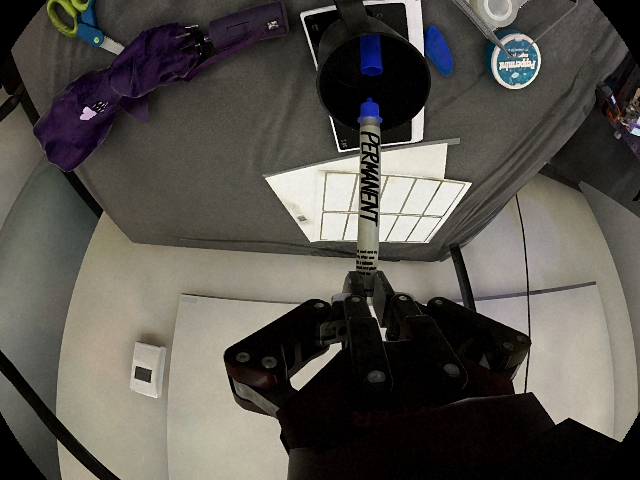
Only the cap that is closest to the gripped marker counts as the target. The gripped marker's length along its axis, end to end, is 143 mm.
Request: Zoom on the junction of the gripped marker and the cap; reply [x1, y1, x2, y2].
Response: [290, 0, 430, 140]
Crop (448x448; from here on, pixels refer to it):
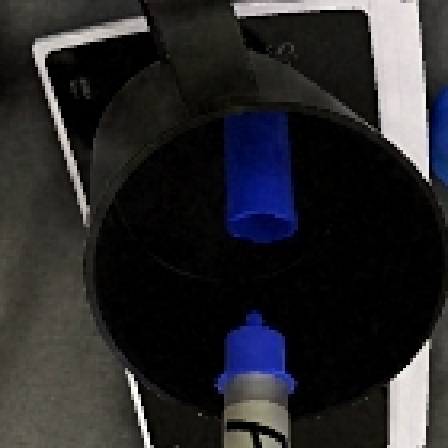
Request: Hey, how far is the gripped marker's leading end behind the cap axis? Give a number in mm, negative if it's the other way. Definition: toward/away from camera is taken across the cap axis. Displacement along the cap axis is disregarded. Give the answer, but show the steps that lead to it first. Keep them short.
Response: Leading end at (254, 311), cap at (261, 227)
Gap along the axis ≈ 28.2 mm
Pushed straight in, it lands at (250, 209)
Its miss has a component of 17.9 px toward the viewer
Scale that way ≈ 1.77 px/mm
Offset = 17.9 / 1.77 = 10.1 mm
Answer: -10.1
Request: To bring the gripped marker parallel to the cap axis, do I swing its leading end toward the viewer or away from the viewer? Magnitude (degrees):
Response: Toward, 10°
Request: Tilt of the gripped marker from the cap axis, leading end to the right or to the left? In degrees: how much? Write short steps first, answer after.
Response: Leading end at (254, 311)
20 mm back along its center line: (255, 386)
If it were straight, that would be at (255, 391)
The difference has a component of 0.5 px to the right
At about 4.43 px/mm, that's 0.5 / 4.43 = 0.1 mm
Its rear end leans asin(0.1 / 20) = 0° that way
Answer: 0°
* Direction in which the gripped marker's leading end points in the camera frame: [0.04, -1.00, -0.04]
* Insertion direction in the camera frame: [0.01, -0.98, -0.20]
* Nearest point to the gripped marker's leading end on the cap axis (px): (264, 326)
